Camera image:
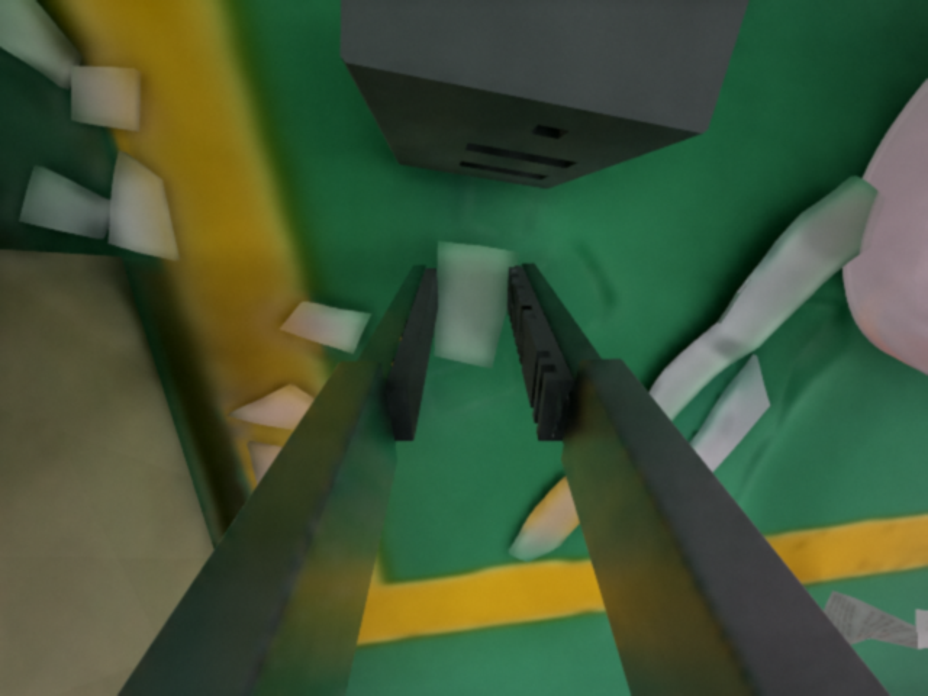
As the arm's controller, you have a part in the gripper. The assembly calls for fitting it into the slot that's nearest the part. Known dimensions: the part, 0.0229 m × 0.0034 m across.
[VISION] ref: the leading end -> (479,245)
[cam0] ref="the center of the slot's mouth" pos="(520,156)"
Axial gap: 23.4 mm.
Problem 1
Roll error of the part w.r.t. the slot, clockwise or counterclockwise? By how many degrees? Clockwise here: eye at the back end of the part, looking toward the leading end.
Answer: 11 degrees counterclockwise
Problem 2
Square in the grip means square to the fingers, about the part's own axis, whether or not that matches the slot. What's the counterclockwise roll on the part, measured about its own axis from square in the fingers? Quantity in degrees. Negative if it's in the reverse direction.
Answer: 5
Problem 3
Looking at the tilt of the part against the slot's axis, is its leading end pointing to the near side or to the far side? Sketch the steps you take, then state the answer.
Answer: Leading end at (479,245)
30 mm back along its center line: (463,348)
If it were straight, that would be at (464,346)
The difference has a component of 2.1 px to the near side
At about 1.04 px/mm, that's 2.1 / 1.04 = 2.0 mm
Its back end leans asin(2.0 / 30) = 4° that way, so its leading end points to the far side
Answer: Far side
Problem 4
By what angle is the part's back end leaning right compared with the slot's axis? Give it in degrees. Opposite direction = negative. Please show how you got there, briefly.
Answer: Leading end at (479,245)
30 mm back along its center line: (463,348)
If it were straight, that would be at (464,346)
The difference has a component of 0.1 px right
At about 3.27 px/mm, that's 0.1 / 3.27 = 0.0 mm
Its back end leans asin(0.0 / 30) = 0° that way
Answer: 0
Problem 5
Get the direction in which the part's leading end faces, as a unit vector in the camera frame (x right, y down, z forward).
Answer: [0.14, -0.96, -0.25]
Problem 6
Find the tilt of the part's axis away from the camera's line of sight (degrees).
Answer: 88
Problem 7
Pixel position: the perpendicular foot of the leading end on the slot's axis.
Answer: (504,249)
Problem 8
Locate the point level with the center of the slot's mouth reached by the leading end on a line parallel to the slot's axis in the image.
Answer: (492,152)
